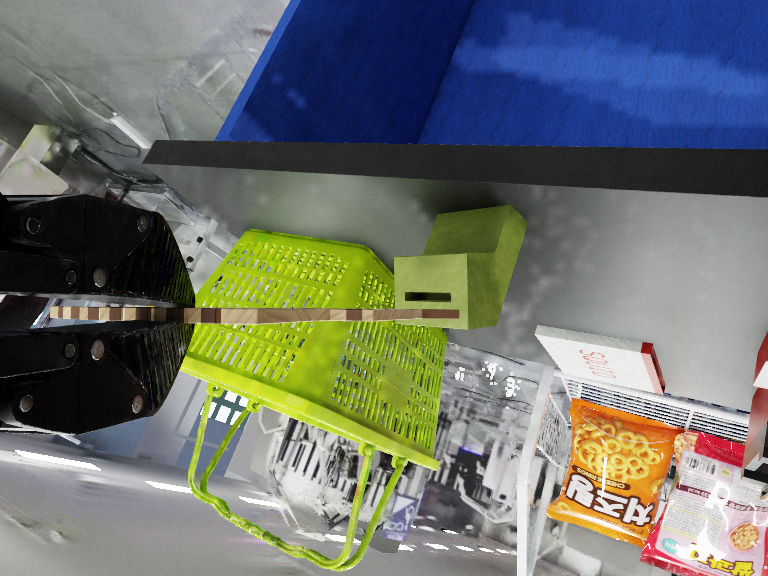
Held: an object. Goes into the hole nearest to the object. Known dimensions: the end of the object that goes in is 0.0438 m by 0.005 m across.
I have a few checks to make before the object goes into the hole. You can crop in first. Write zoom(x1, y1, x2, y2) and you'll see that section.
zoom(70, 80, 510, 520)
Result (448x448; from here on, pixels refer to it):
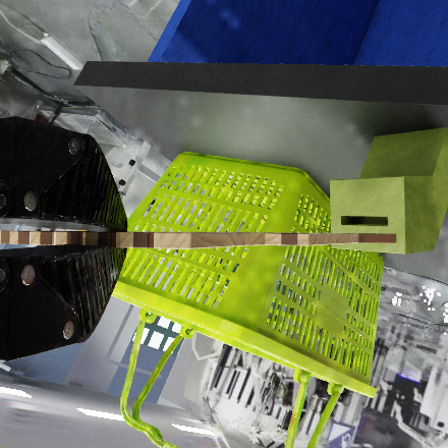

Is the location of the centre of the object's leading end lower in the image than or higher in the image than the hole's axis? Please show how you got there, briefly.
Leading end at [336, 236], hole at [363, 220]
Gap along the axis ≈ 28.5 mm
Pushed straight in, it lands at [366, 233]
Its miss has a component of 13.2 px down in the image
Scale that way ≈ 1.43 px/mm
Offset = 13.2 / 1.43 = 9.2 mm
Final answer: lower

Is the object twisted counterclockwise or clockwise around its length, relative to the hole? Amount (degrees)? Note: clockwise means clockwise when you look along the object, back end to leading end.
counterclockwise, 1 degree

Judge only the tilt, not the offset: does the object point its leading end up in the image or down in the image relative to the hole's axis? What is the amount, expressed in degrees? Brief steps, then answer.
Leading end at [336, 236]
50 mm back along its center line: [292, 237]
If it were straight, that would be at [276, 242]
The difference has a component of 4.5 px up in the image
At about 1.68 px/mm, that's 4.5 / 1.68 = 2.7 mm
Its back end leans asin(2.7 / 50) = 3° that way, so its leading end points down in the image
Final answer: down, 3 degrees

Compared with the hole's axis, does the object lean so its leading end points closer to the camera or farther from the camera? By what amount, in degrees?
farther, 16 degrees

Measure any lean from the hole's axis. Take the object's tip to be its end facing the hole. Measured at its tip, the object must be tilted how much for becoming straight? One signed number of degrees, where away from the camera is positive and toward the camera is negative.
-16°

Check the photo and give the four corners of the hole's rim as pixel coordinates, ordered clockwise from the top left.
[340, 215], [387, 216], [387, 226], [341, 224]

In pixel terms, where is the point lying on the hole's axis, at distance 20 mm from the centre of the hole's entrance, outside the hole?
[342, 222]

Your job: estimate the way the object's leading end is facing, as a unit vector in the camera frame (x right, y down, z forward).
[0.55, 0.04, 0.84]

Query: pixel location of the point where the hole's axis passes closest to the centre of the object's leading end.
[333, 223]

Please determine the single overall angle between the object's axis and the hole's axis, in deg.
16 degrees
